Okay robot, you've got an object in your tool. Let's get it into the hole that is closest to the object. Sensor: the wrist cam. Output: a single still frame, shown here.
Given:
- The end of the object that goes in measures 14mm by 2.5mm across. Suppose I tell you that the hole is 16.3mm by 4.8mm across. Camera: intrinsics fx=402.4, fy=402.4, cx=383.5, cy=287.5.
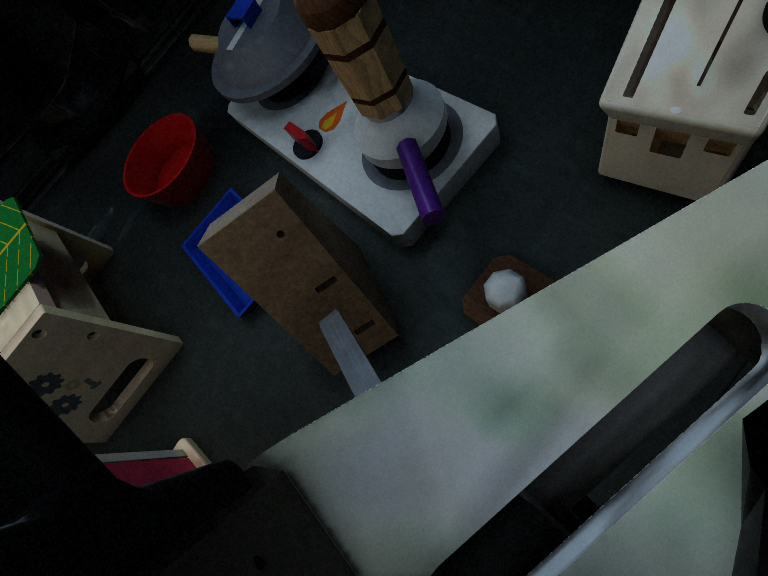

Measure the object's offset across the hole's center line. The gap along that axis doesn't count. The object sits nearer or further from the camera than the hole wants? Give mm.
Nearer, 2.1 mm.

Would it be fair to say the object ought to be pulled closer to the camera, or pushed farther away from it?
pushed

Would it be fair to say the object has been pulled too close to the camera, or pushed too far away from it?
pulled

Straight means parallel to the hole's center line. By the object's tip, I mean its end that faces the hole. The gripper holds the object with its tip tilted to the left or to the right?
The tip is tilted to the left.
